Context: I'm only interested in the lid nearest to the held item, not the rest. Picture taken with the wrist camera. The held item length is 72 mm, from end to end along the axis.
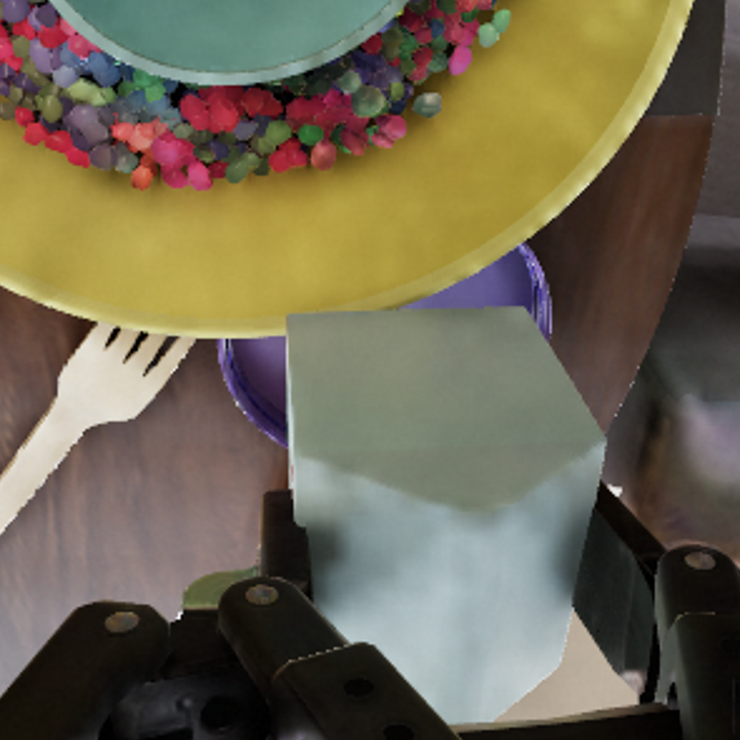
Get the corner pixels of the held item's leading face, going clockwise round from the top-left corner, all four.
(285, 309), (525, 304), (502, 504), (289, 514)
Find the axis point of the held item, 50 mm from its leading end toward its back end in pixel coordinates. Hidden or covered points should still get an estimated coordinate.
(442, 556)
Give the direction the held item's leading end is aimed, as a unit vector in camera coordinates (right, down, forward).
[-0.04, -0.49, 0.87]
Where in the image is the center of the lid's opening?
(387, 341)
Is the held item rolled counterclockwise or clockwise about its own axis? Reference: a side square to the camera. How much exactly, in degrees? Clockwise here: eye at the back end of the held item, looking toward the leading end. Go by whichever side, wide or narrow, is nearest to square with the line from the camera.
Clockwise, 16°
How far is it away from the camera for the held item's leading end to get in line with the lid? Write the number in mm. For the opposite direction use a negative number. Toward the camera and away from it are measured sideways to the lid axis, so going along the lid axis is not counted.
16.6
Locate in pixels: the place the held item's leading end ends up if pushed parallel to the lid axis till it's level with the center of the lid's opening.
(377, 291)
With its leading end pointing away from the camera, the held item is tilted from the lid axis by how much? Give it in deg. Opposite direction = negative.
7
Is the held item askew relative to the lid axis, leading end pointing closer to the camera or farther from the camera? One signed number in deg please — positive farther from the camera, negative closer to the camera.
7
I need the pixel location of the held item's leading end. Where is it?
(402, 414)
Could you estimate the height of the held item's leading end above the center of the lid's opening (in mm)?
54.5 mm
